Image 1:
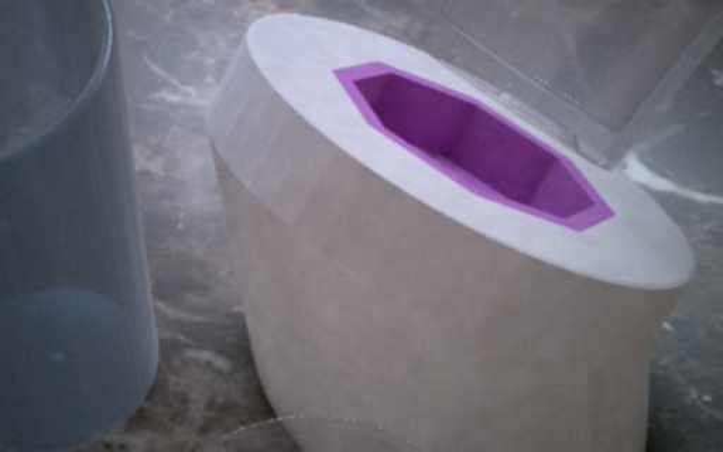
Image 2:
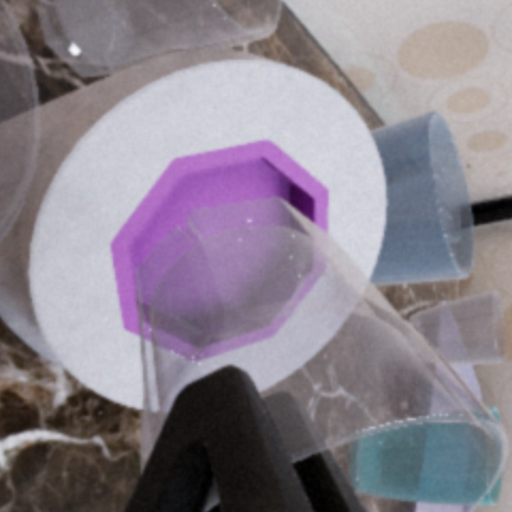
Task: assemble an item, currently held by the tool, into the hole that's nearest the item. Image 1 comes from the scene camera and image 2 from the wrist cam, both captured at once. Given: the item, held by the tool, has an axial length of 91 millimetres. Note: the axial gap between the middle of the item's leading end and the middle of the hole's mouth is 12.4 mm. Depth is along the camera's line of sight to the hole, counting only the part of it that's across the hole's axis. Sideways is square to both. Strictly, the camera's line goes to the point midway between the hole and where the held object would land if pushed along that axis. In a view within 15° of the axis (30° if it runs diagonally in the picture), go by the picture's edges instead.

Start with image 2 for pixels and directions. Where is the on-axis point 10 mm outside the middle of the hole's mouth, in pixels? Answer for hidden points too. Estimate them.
(242, 272)

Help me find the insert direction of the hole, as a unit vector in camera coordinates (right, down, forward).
[-0.40, -0.32, 0.86]

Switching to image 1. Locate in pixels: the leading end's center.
(505, 104)

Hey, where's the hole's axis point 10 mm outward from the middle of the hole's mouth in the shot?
(493, 110)

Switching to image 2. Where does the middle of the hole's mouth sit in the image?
(229, 258)

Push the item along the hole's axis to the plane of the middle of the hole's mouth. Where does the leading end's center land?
(220, 265)

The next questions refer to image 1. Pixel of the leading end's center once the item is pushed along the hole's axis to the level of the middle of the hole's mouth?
(483, 144)

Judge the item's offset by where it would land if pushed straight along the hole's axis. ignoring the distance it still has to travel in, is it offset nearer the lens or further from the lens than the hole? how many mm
further from the lens, 3 mm

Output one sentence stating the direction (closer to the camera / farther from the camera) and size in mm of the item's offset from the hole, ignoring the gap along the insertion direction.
The item is 3 mm farther from the camera.

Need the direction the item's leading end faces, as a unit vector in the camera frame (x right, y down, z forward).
[-0.55, 0.83, 0.10]

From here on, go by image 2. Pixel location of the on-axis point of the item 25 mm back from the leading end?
(258, 337)

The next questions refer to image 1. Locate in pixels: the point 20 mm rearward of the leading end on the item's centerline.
(548, 40)

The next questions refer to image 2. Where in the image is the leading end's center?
(236, 283)

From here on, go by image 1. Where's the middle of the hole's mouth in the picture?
(474, 143)

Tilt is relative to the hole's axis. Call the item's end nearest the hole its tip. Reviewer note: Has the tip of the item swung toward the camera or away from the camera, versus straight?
The tip has swung 12.6° toward the camera.

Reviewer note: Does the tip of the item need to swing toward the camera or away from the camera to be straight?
The tip needs to swing 12.6° away from the camera.

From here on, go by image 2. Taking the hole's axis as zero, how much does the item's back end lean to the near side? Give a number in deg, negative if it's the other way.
-1.3
